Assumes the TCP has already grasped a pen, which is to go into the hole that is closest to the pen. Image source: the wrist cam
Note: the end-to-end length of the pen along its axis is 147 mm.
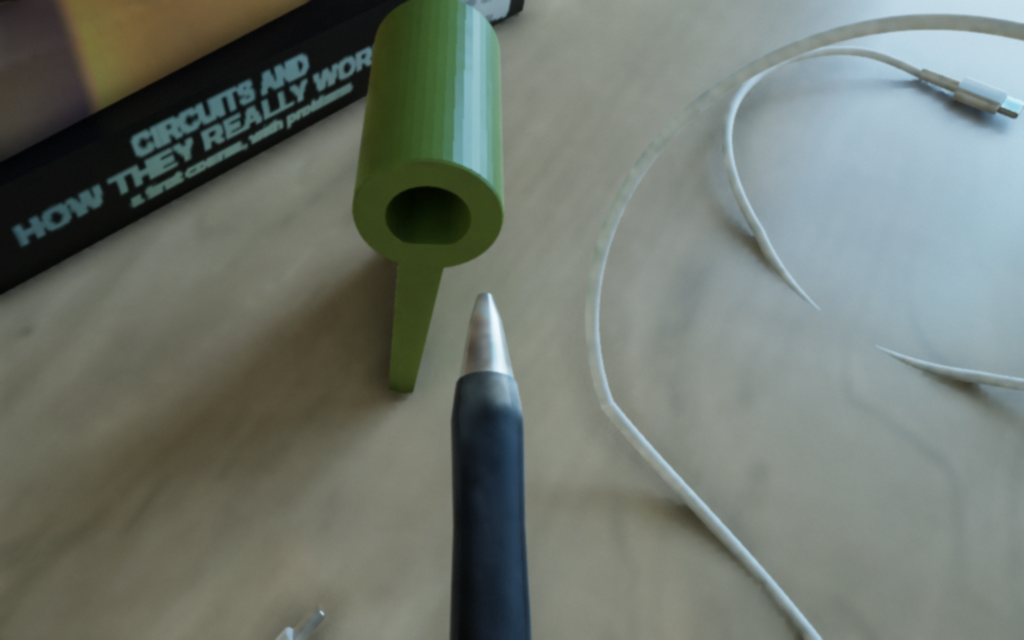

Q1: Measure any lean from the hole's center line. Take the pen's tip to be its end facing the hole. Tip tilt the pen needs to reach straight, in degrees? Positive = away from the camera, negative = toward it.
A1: +7°
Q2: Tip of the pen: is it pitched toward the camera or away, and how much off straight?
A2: Toward, 7°
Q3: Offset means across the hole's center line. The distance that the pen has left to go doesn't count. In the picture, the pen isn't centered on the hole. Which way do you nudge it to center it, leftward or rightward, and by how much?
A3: Leftward, 10.0 mm
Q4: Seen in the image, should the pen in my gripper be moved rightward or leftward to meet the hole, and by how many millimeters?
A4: Leftward, 10.0 mm
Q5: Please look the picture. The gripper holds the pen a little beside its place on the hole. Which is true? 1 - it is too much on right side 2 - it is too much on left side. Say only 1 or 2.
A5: 1
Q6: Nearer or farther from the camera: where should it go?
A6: farther
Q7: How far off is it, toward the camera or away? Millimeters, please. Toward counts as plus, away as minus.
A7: +6.1 mm
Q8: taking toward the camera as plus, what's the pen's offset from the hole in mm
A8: +6.1 mm
